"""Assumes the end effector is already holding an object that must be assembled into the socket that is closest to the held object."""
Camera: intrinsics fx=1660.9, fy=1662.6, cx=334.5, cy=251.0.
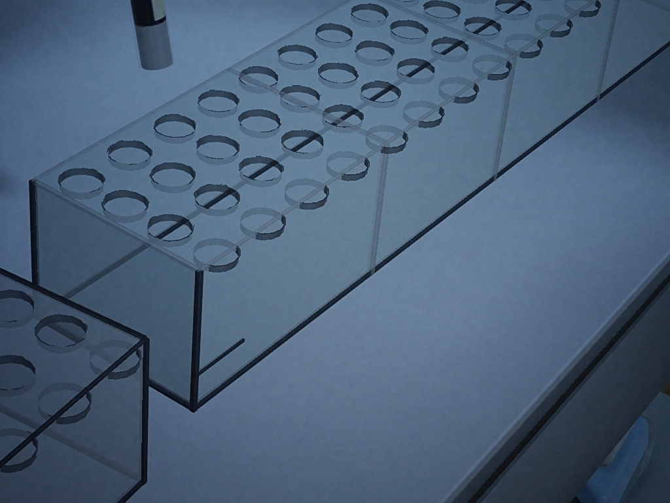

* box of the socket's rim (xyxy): [150, 162, 194, 186]
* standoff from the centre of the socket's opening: 34 mm
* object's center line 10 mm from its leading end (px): (151, 27)
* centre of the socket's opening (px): (172, 174)
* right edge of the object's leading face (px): (175, 61)
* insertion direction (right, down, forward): [-0.07, 0.80, 0.60]
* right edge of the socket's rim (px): (194, 175)
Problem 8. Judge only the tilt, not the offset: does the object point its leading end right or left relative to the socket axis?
right
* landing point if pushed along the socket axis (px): (156, 171)
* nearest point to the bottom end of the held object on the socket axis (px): (174, 66)
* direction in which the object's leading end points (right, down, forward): [0.10, 0.87, 0.48]
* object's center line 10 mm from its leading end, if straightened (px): (157, 29)
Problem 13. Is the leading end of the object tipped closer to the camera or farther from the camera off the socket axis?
closer
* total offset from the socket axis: 5 mm
